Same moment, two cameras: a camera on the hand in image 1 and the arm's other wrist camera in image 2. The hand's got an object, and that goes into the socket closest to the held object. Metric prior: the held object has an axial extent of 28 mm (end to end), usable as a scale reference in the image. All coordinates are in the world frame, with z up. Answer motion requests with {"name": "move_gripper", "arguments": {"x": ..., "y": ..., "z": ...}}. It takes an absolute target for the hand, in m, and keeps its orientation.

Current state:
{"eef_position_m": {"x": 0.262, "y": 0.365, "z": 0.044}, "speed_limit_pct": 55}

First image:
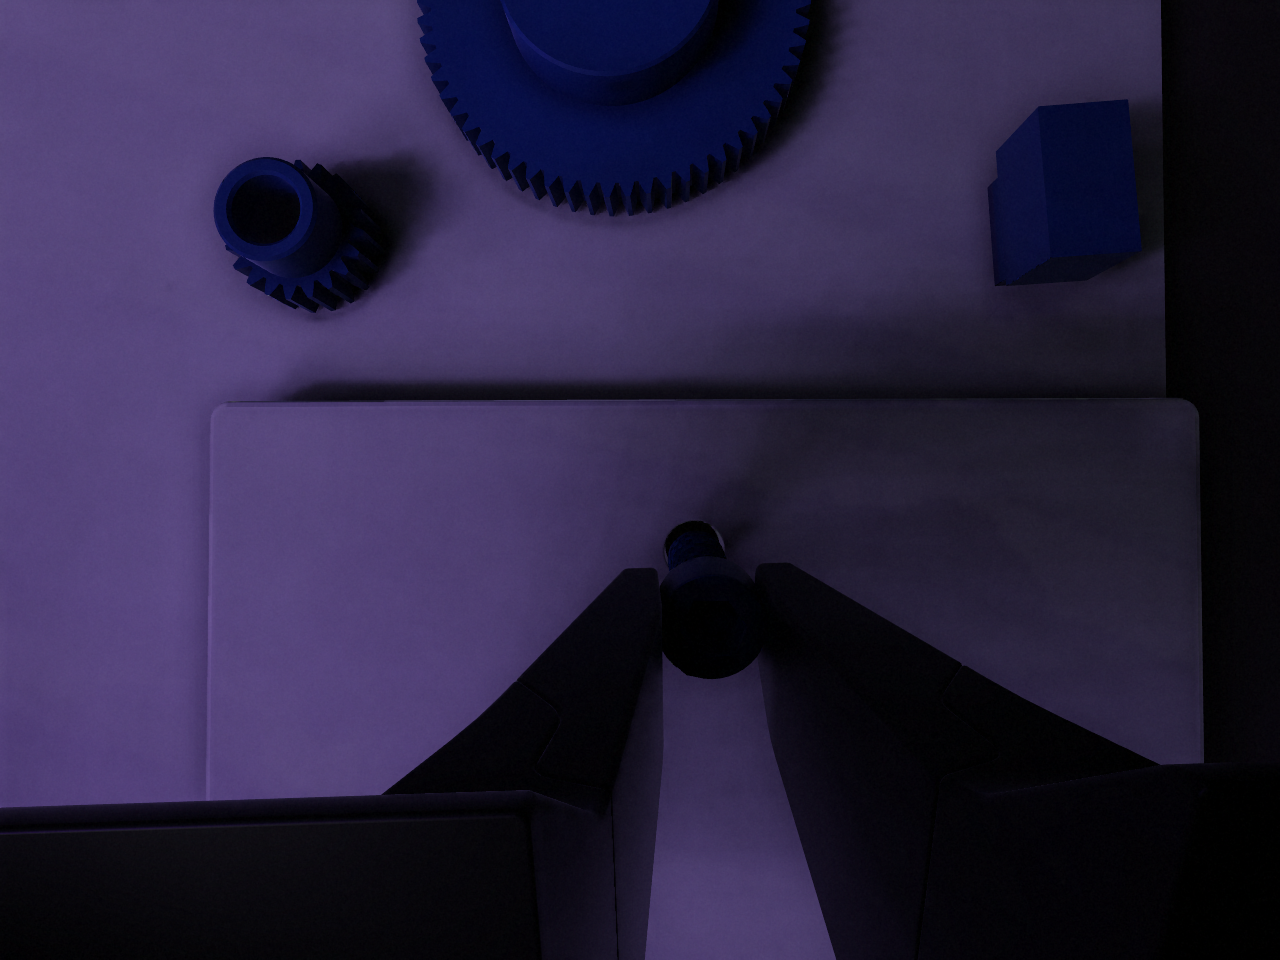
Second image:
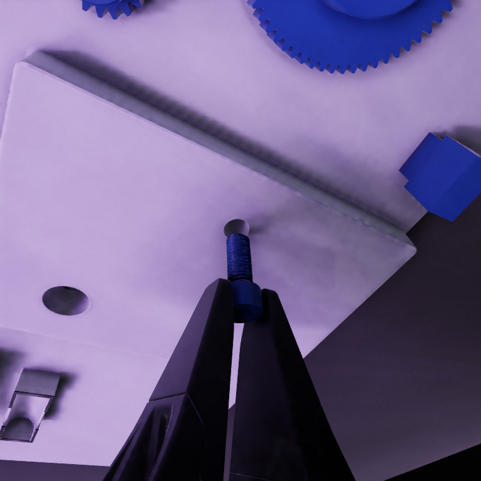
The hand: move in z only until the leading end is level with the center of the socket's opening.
{"name": "move_gripper", "arguments": {"x": 0.262, "y": 0.365, "z": 0.039}}
